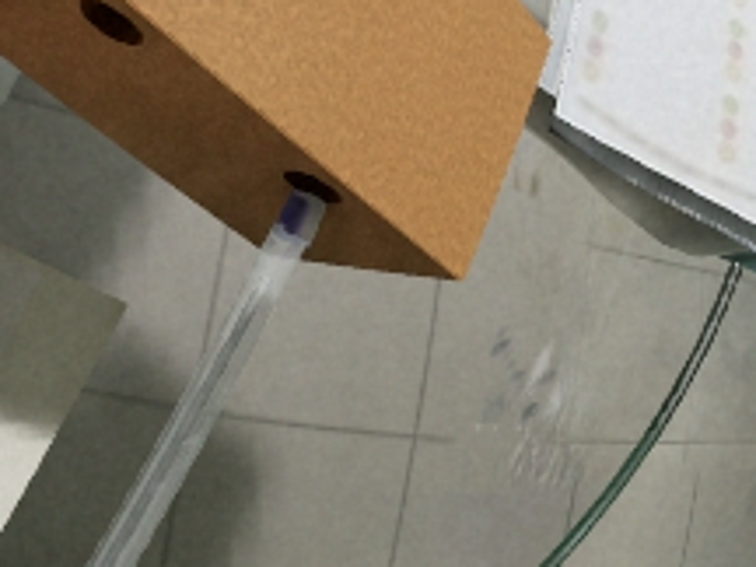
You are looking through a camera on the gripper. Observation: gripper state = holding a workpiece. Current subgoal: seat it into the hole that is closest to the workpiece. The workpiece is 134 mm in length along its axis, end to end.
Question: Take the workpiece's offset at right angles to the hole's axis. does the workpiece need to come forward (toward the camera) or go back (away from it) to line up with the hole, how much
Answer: forward, 6.6 mm
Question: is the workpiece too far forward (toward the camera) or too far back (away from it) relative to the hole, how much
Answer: too far back, 6.6 mm
